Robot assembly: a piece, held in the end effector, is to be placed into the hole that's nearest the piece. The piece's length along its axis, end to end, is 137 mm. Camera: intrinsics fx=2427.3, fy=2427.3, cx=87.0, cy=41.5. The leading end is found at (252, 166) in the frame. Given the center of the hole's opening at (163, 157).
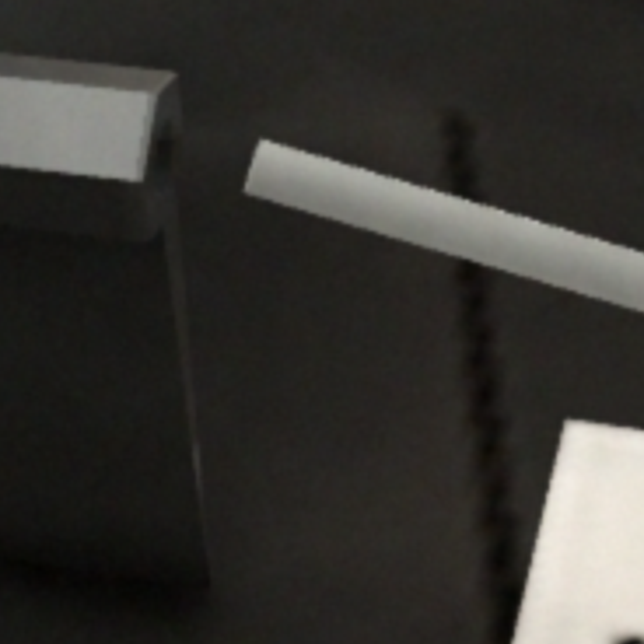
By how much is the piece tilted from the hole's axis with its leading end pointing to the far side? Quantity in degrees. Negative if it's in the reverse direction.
-14
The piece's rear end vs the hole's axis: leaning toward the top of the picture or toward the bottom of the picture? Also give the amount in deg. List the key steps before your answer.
Leading end at (252, 166)
20 mm back along its center line: (500, 240)
If it were straight, that would be at (512, 196)
The difference has a component of 45.3 px toward the bottom of the picture
At about 13.12 px/mm, that's 45.3 / 13.12 = 3.5 mm
Its rear end leans asin(3.5 / 20) = 10° that way, so its leading end points toward the top of the picture
=> Down, 10°
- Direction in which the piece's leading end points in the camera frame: [-0.96, -0.29, 0.01]
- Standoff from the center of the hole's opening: 7.1 mm
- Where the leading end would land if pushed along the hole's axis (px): (163, 155)
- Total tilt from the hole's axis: 17°
